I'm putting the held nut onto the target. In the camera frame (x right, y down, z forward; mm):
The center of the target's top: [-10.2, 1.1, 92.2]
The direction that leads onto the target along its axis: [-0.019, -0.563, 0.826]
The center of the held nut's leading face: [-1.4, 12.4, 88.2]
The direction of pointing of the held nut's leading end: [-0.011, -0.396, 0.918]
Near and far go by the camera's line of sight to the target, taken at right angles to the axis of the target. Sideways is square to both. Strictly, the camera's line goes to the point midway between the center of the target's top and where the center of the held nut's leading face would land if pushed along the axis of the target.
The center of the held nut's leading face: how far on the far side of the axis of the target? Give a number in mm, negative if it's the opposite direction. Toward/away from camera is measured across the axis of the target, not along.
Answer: +6.4
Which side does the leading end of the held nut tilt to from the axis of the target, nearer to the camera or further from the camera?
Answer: further
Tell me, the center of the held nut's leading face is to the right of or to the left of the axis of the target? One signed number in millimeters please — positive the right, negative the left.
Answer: +9.1
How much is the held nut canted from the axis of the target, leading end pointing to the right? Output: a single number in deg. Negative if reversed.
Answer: +1.3
